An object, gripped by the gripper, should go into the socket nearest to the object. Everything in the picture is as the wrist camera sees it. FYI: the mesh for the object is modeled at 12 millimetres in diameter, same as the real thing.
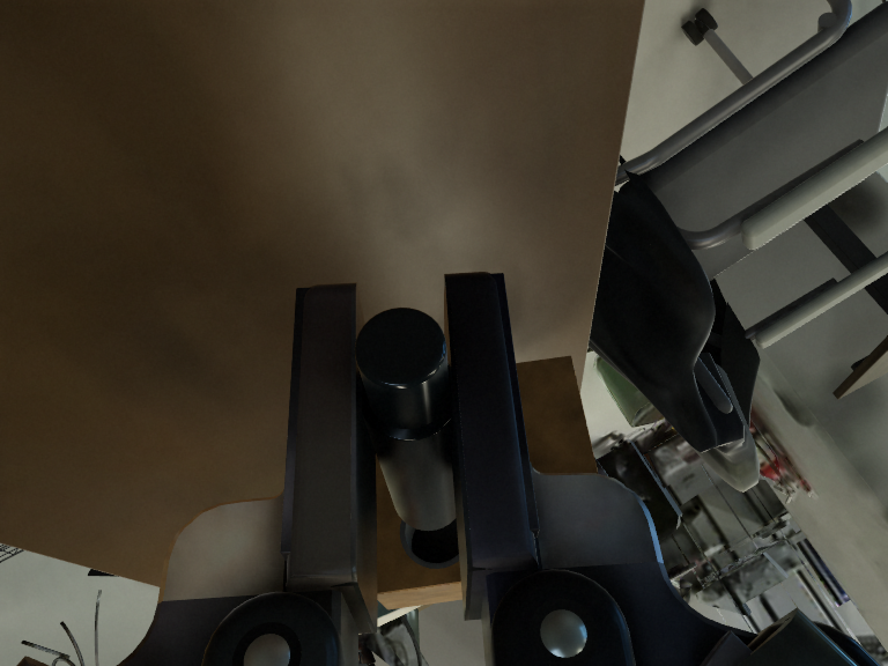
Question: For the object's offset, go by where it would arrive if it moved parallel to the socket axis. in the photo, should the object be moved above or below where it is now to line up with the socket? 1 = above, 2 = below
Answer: 1

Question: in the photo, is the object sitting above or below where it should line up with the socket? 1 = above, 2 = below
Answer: 2

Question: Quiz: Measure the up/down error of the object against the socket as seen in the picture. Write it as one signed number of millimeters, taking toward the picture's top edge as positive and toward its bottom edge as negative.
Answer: -2 mm

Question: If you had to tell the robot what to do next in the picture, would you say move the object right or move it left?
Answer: I'd say move it left.

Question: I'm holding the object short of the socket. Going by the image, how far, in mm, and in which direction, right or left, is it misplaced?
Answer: 1 mm, right
